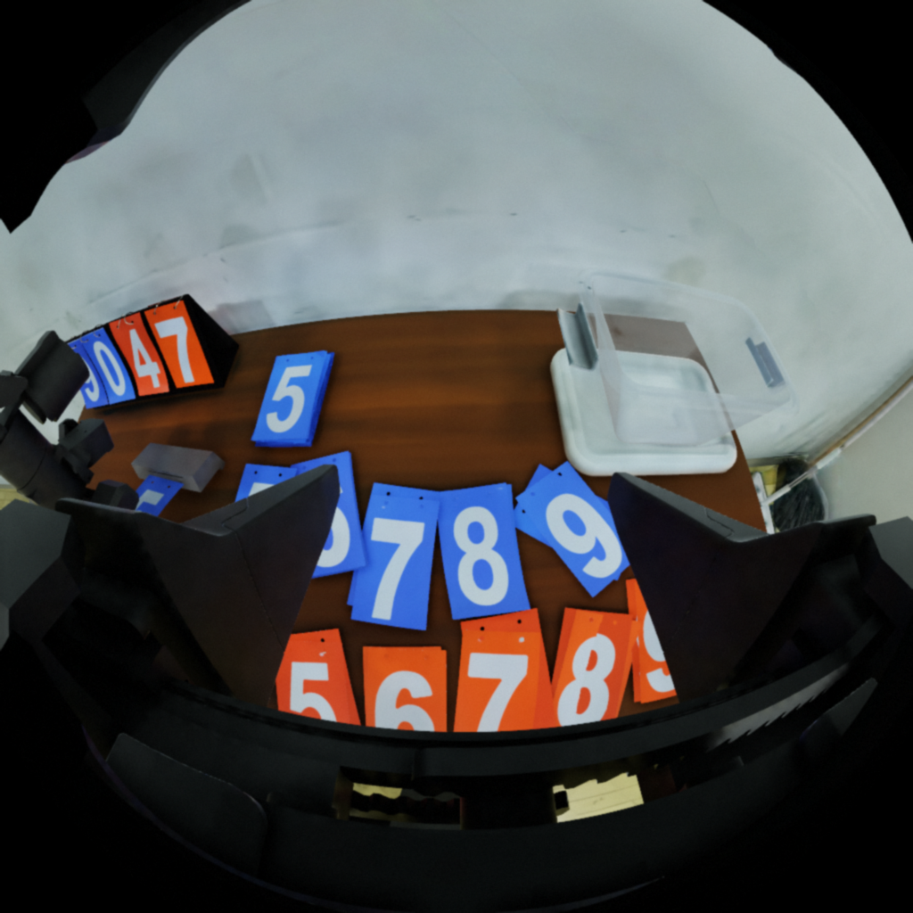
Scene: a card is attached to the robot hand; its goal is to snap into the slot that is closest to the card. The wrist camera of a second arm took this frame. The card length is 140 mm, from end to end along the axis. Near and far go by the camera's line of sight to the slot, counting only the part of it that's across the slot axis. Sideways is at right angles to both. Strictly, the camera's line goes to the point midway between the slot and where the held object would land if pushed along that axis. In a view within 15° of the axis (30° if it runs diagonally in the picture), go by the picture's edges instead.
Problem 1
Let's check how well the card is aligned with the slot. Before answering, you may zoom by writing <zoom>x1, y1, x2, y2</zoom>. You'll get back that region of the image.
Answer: <zoom>110, 440, 210, 540</zoom>
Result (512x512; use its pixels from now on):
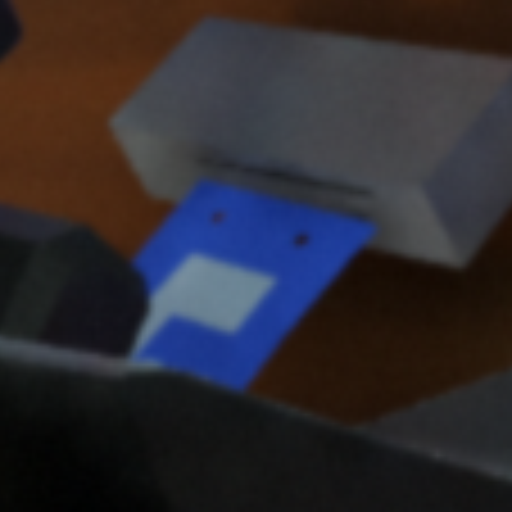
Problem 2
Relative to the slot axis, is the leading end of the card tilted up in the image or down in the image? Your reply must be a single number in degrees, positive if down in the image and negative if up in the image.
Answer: 0
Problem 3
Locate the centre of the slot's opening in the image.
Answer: (278, 175)
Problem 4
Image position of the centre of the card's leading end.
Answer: (285, 198)
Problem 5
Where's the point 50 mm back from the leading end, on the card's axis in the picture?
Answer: (173, 337)
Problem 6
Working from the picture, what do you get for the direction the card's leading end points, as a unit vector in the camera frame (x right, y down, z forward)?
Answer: [0.13, -0.63, 0.76]
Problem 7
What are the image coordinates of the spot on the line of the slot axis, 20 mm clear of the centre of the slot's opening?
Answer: (234, 228)
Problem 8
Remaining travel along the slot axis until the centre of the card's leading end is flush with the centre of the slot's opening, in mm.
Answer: 2.3 mm
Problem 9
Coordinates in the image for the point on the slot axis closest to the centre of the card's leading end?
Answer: (273, 181)
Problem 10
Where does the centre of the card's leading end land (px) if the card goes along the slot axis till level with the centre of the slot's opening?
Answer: (290, 192)
